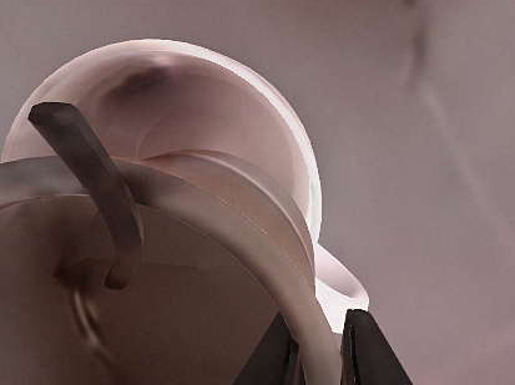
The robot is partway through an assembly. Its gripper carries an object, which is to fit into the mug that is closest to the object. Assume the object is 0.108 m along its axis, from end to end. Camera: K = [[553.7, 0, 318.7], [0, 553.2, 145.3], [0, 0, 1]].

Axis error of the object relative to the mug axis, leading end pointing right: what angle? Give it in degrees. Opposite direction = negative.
-1
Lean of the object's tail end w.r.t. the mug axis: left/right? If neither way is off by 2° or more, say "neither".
neither
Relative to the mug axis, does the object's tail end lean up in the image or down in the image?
up
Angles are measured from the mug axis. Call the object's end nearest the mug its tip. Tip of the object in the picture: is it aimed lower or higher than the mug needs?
lower
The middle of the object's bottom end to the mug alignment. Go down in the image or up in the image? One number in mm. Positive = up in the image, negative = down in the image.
17
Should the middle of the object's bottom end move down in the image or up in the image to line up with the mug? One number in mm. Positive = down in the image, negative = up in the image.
-17
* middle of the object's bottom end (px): [198, 264]
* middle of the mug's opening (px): [158, 205]
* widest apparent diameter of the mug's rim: 314 px
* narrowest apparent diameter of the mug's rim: 294 px
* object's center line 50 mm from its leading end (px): [146, 333]
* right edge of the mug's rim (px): [313, 206]
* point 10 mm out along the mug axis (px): [147, 214]
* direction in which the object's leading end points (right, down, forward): [0.01, -0.08, 1.00]
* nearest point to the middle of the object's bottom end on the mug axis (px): [152, 210]
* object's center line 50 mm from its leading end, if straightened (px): [142, 350]
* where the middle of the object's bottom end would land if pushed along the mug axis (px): [202, 258]
